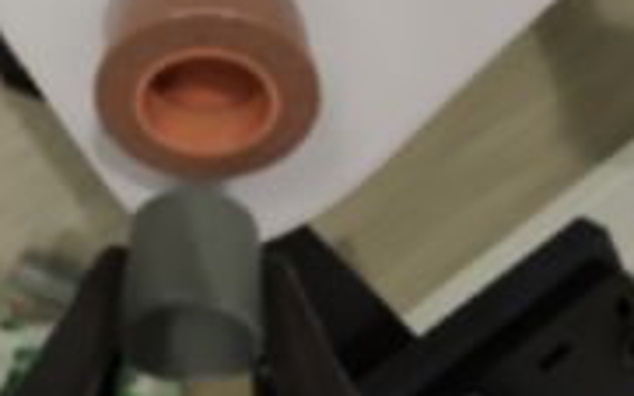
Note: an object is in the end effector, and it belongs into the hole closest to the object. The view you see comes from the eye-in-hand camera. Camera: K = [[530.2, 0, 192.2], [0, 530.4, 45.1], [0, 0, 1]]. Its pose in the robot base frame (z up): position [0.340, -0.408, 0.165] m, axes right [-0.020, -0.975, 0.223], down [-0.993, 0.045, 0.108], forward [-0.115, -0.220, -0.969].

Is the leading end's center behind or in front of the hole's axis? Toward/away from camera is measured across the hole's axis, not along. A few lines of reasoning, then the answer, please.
Leading end at (193, 234), hole at (206, 107)
Gap along the axis ≈ 26.1 mm
Pushed straight in, it lands at (197, 138)
Its miss has a component of 31.3 px away from the viewer
Scale that way ≈ 3.09 px/mm
Offset = 31.3 / 3.09 = 10.1 mm
Answer: behind
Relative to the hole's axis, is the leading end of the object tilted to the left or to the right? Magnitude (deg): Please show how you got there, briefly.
Leading end at (193, 234)
20 mm back along its center line: (189, 333)
If it were straight, that would be at (189, 338)
The difference has a component of 0.6 px to the left
At about 5.96 px/mm, that's 0.6 / 5.96 = 0.1 mm
Its tail end leans asin(0.1 / 20) = 0° that way
Answer: 0 degrees
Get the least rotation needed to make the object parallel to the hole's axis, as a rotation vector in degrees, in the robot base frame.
[0, -4, 1]
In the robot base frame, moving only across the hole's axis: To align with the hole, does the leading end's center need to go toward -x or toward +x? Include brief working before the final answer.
Move to the right ≈ 1.9 mm, along [-0.05, -0.97, 0.25]
Move away from the viewer ≈ -10.1 mm, along [-0.87, -0.08, -0.49]
x: 1.9 × -0.05 + -10.1 × -0.87 = 8.7 mm
Answer: +x
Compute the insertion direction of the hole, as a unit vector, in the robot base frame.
[0.49, -0.24, -0.84]
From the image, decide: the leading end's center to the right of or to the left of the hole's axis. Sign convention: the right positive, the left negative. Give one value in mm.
-1.9
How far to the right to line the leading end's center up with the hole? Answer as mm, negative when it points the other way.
+1.9
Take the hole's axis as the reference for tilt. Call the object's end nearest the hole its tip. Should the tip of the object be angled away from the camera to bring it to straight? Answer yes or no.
no
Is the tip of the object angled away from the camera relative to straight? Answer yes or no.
yes
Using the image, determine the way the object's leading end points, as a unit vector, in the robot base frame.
[0.43, -0.25, -0.87]
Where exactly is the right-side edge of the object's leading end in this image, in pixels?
(259, 236)
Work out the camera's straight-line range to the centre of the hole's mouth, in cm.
12.1 cm
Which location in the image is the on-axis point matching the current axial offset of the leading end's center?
(204, 202)
